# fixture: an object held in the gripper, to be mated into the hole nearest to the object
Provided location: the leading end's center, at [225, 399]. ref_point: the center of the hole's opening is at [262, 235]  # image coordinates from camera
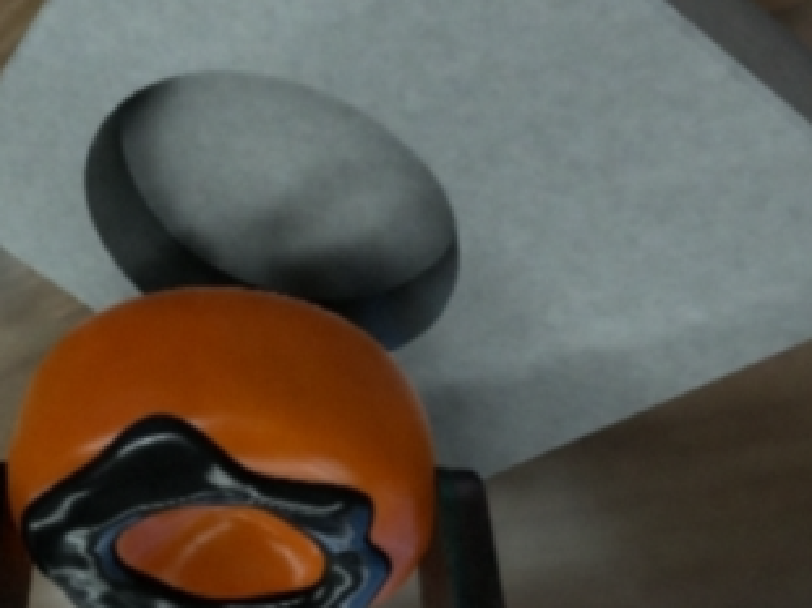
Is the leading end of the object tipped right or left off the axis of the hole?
left
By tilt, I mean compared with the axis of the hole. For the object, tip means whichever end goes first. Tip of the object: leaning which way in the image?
Left
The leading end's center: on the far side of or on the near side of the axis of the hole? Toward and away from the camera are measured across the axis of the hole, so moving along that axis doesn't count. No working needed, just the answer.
far side
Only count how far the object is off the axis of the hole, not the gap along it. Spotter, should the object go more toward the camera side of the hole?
Yes
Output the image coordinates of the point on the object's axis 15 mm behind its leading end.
[223, 490]
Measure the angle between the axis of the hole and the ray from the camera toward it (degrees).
46
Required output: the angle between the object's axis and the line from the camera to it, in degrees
55
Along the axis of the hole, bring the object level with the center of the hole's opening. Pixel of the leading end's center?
[258, 303]
